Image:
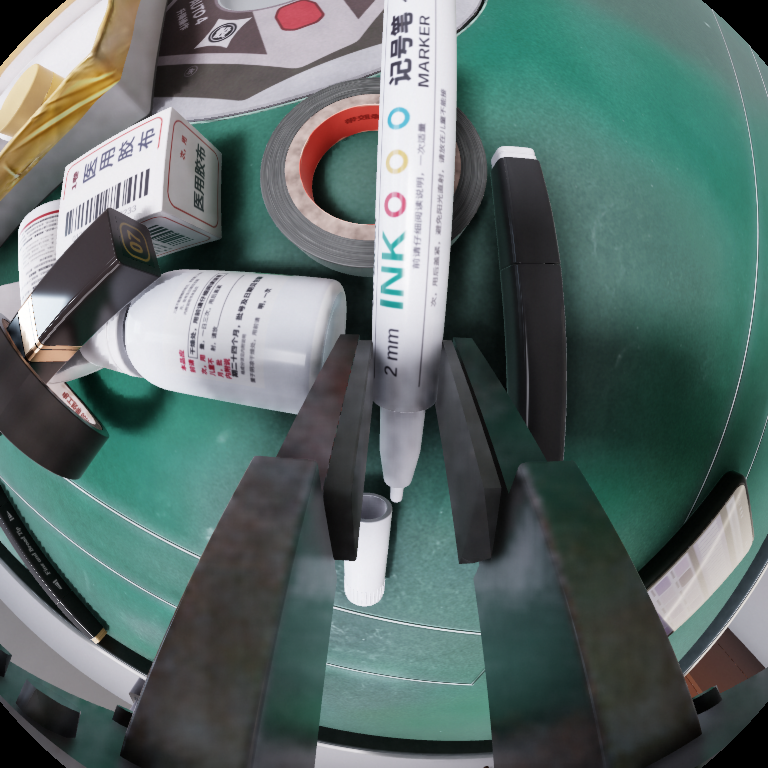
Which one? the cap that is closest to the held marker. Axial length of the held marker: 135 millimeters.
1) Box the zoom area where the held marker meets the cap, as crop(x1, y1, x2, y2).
crop(310, 410, 490, 590)
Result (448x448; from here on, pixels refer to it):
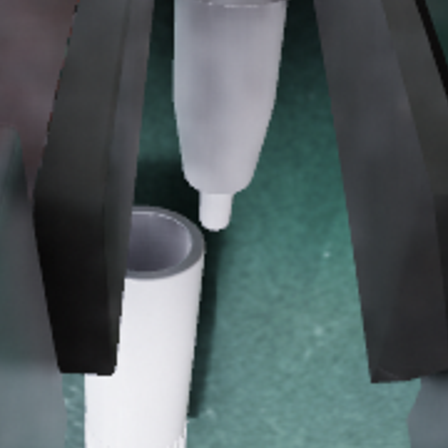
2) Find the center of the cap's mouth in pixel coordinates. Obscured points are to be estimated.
(143, 240)
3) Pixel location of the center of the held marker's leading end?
(214, 227)
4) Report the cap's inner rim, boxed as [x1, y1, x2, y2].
[95, 212, 190, 270]
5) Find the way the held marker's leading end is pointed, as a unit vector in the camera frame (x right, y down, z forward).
[-0.03, 0.91, 0.42]
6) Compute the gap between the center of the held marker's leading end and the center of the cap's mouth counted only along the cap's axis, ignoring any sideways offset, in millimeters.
6.1
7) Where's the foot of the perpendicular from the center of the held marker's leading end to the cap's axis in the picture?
(144, 199)
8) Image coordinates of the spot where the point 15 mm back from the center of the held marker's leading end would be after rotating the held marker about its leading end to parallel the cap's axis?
(224, 111)
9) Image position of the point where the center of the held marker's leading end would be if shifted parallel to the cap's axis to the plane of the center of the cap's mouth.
(210, 268)
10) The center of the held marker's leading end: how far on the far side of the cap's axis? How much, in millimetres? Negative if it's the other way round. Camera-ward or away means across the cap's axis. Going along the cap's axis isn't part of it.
-4.3
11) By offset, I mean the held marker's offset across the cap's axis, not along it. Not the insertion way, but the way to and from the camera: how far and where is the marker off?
4.3 mm too close to the camera
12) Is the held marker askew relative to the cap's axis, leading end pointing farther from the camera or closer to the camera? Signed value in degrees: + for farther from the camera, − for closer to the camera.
7
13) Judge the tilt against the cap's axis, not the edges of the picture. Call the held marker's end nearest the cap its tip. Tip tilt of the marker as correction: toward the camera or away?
As correction, the tip should be tilted 7° toward the camera.
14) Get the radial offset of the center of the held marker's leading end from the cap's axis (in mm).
9.1
